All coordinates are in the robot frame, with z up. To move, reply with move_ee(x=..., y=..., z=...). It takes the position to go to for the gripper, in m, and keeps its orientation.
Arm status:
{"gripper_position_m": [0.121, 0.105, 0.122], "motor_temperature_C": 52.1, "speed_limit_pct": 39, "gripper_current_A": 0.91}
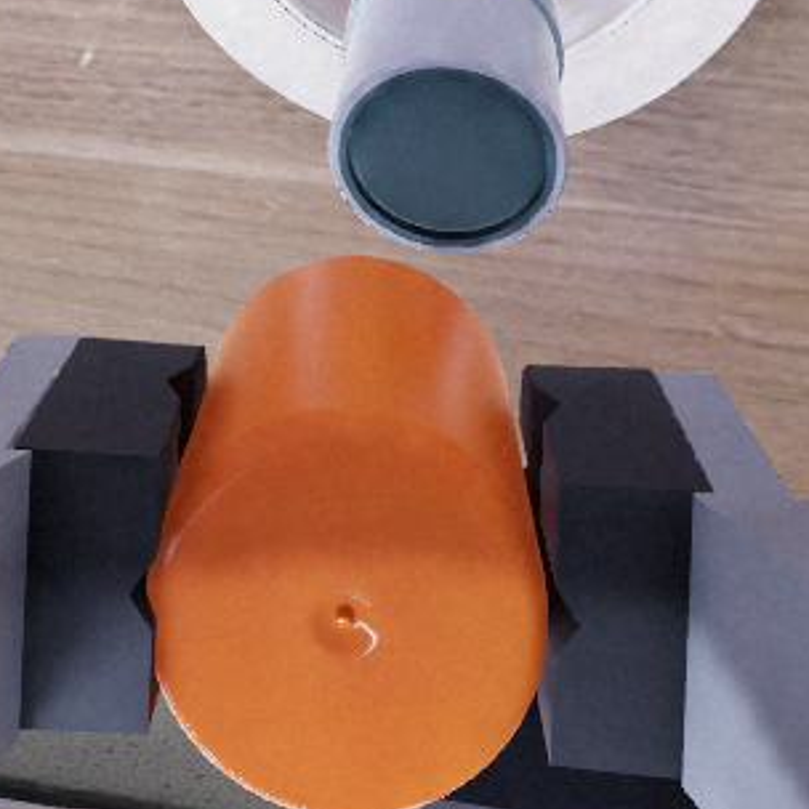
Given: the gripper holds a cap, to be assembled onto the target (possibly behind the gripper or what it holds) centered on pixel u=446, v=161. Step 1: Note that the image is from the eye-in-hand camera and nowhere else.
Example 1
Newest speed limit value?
39%
